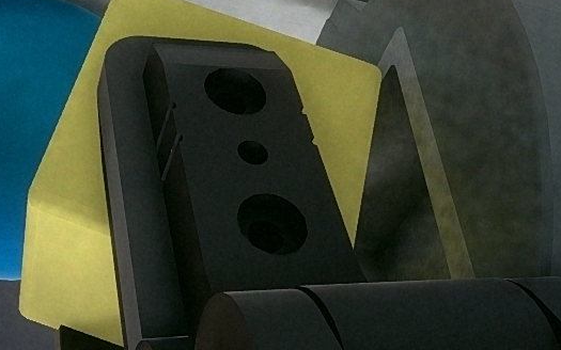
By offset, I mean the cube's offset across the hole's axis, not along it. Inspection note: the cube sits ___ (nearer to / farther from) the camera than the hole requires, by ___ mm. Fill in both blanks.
Farther from, 4.4 mm

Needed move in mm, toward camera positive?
4.4 mm

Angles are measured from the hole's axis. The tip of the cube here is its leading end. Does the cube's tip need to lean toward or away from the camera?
It needs to lean away from the camera.

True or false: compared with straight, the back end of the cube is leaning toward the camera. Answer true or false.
false

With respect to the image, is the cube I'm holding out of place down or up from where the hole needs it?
up

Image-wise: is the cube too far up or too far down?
Too far up

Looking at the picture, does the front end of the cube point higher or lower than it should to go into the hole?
lower

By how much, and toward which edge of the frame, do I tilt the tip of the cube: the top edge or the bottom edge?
8.4° toward the top edge
